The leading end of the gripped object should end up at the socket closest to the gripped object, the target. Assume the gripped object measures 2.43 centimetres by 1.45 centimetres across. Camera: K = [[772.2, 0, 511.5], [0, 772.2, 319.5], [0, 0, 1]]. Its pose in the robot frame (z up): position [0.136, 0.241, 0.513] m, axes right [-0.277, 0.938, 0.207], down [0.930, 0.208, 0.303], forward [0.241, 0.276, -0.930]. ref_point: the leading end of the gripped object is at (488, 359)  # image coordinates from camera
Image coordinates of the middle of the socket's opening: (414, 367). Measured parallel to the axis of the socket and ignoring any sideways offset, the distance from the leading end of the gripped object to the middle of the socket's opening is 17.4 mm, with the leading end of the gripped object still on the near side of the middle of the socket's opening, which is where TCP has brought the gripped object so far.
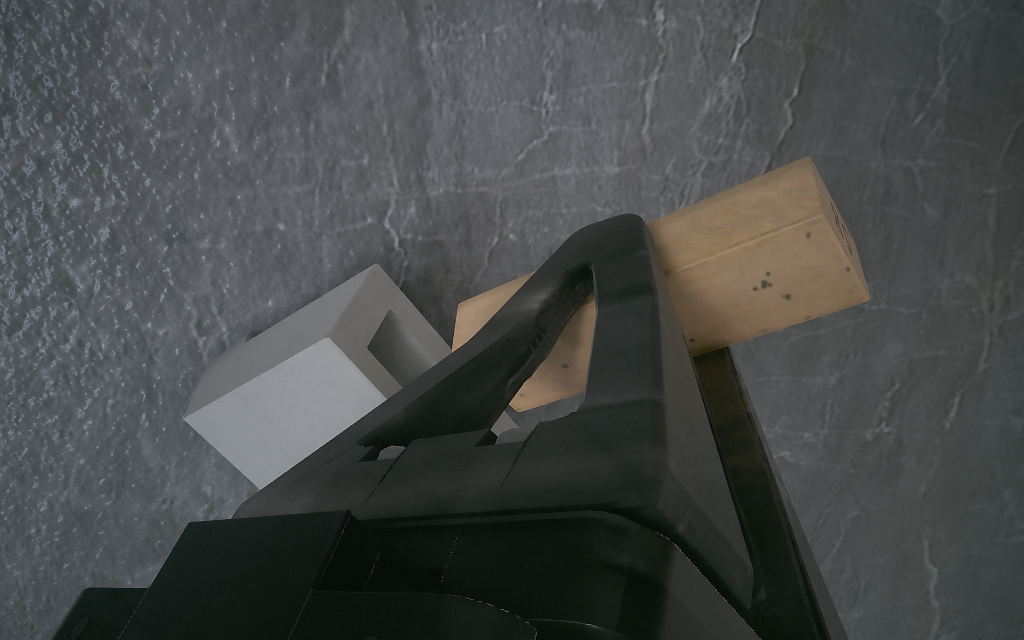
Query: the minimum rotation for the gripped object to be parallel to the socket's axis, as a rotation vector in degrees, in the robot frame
[0, -3, 3]
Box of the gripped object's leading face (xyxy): [448, 302, 522, 413]
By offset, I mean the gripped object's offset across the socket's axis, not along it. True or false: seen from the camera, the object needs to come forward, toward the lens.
True
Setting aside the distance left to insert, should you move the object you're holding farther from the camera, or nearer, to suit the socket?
Nearer
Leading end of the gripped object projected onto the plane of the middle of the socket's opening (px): (429, 387)
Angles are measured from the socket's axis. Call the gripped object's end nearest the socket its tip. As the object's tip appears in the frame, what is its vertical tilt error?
Tip tilted up
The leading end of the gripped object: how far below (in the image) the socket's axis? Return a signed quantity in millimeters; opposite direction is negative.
5.5
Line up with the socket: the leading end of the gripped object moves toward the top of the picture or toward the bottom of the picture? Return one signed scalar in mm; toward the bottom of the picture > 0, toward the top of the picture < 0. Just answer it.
-5.5
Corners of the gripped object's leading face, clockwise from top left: (457, 302), (522, 360), (518, 413), (448, 357)
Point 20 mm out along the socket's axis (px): (482, 333)
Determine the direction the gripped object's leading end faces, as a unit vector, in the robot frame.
[0.64, -0.56, -0.53]
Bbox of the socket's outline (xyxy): [366, 308, 456, 427]
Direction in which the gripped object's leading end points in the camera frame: [-0.81, 0.32, 0.49]
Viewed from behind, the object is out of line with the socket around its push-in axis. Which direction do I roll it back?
Clockwise
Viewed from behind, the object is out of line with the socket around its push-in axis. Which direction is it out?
Counterclockwise
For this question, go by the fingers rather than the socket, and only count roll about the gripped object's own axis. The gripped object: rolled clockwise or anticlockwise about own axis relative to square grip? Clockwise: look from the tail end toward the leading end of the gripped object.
Anticlockwise
